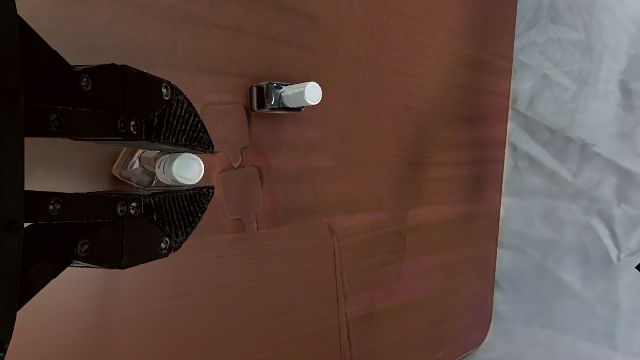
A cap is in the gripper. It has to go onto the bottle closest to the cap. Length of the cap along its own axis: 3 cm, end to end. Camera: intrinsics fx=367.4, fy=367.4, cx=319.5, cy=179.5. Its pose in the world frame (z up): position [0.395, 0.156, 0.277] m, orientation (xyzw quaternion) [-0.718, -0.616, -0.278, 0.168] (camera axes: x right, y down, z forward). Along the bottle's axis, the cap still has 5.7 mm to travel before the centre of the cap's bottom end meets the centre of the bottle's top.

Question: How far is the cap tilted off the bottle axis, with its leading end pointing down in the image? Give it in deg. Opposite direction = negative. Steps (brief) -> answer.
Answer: Leading end at (171, 169)
30 mm back along its center line: (188, 169)
If it were straight, that would be at (188, 174)
The difference has a component of 4.9 px up in the image
At about 2.1 px/mm, that's 4.9 / 2.1 = 2.3 mm
Its back end leans asin(2.3 / 30) = 4° that way, so its leading end points down in the image
So: 4
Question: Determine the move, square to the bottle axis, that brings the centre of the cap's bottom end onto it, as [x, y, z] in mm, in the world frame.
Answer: [-3.9, -2.3, 0.0]
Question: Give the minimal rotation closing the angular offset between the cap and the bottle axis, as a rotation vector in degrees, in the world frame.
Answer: [0, 5, 0]
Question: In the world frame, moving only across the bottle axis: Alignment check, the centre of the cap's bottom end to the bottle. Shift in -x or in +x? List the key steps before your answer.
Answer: Move down in the image ≈ -2.6 mm, along [0.91, -0.41, 0.00]
Move away from the camera ≈ -3.7 mm, along [0.41, 0.91, 0.00]
x: -2.6 × 0.91 + -3.7 × 0.41 = -3.9 mm
So: -x
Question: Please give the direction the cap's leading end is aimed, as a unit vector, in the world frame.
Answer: [0.08, -0.01, -1.00]
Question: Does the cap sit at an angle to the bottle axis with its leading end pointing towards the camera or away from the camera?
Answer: Away
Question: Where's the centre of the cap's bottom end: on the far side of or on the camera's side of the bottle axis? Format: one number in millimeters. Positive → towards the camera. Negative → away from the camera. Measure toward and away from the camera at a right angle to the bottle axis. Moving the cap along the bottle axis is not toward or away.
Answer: -3.7
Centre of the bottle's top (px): (162, 162)
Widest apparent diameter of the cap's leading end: 31 px
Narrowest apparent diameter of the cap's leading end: 30 px
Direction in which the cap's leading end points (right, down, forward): [-0.60, -0.02, 0.80]
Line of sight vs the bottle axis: 15°
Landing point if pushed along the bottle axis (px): (168, 168)
